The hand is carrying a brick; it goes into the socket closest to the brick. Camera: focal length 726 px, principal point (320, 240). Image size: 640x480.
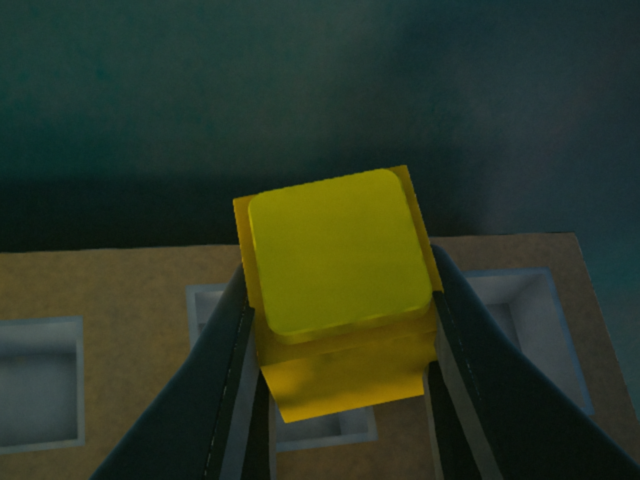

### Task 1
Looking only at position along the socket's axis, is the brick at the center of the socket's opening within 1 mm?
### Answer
no

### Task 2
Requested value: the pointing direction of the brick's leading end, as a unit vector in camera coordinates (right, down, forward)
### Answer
[0.06, 0.45, 0.89]

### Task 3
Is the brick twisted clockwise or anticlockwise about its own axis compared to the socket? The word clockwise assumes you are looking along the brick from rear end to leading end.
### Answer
anticlockwise

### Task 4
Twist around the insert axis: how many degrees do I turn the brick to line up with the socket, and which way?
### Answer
2°, clockwise

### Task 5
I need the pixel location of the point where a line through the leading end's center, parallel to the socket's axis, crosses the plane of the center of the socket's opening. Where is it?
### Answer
(323, 362)

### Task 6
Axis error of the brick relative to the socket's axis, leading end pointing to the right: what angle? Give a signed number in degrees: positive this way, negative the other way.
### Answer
+17

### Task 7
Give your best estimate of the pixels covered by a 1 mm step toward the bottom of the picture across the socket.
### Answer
4.1

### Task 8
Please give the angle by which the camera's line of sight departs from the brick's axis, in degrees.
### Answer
20°

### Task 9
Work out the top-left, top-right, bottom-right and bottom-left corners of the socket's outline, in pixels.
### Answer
(194, 292), (342, 284), (368, 432), (208, 450)

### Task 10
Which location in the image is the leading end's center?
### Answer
(344, 336)

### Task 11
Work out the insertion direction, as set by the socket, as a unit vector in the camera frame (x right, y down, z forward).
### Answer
[-0.23, 0.45, 0.86]

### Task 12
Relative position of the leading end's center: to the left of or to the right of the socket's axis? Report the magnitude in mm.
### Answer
right, 10.6 mm

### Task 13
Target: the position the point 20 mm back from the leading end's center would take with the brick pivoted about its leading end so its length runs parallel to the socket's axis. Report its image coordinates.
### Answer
(372, 301)

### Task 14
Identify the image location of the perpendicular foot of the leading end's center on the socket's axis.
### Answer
(296, 334)
